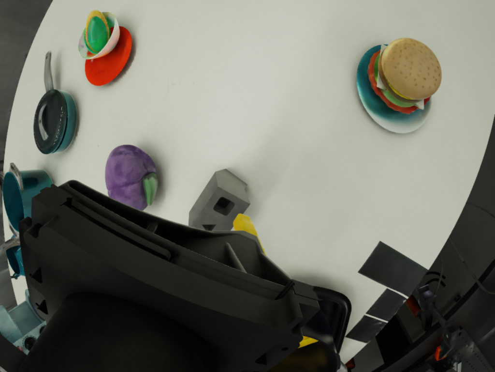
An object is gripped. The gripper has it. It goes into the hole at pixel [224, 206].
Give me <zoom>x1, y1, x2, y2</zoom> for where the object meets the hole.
<zoom>170, 150, 270, 250</zoom>
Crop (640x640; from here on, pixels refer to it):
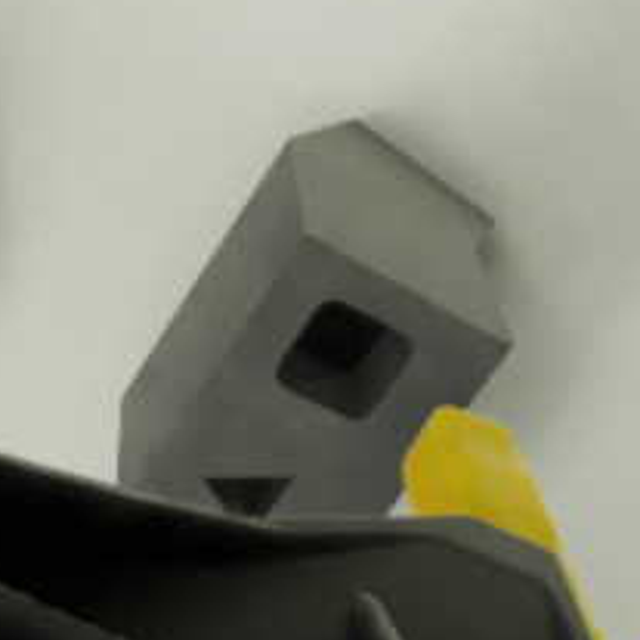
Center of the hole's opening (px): (344, 361)
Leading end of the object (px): (453, 441)
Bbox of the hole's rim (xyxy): [267, 293, 421, 426]
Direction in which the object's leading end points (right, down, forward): [-0.21, -0.41, 0.89]
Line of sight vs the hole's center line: 30°
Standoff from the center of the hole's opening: 18.9 mm
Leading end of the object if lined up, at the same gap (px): (359, 432)
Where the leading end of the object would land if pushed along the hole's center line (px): (431, 370)
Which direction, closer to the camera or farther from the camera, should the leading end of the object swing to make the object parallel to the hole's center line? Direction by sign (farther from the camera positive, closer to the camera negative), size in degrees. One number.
0
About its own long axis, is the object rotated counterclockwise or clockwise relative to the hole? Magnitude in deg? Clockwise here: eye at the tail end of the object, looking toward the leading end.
Counterclockwise, 5°
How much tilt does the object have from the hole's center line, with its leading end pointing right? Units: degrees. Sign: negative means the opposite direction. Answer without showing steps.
-1
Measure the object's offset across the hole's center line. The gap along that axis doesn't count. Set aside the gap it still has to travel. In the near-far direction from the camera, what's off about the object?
It's too far from the camera.
